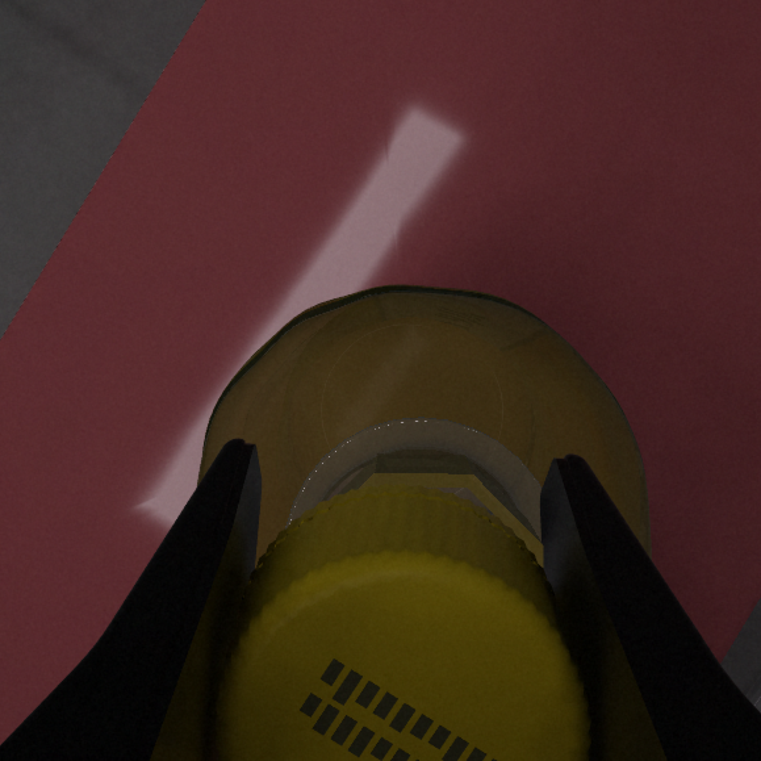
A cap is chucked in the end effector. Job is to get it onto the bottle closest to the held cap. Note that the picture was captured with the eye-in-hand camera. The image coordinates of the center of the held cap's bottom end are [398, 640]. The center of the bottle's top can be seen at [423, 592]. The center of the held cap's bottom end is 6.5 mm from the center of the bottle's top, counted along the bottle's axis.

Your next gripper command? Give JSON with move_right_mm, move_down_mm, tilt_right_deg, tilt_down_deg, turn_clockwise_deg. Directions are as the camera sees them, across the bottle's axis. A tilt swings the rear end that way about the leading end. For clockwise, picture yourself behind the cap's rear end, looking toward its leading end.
{"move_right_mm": 2.6, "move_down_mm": -3.2, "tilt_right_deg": -1, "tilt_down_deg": -8, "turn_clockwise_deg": 0}

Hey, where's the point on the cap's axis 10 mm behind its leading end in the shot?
[399, 687]

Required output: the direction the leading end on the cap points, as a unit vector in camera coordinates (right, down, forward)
[0.06, -0.10, 0.99]

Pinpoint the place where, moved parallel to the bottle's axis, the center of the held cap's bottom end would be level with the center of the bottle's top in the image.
[398, 623]
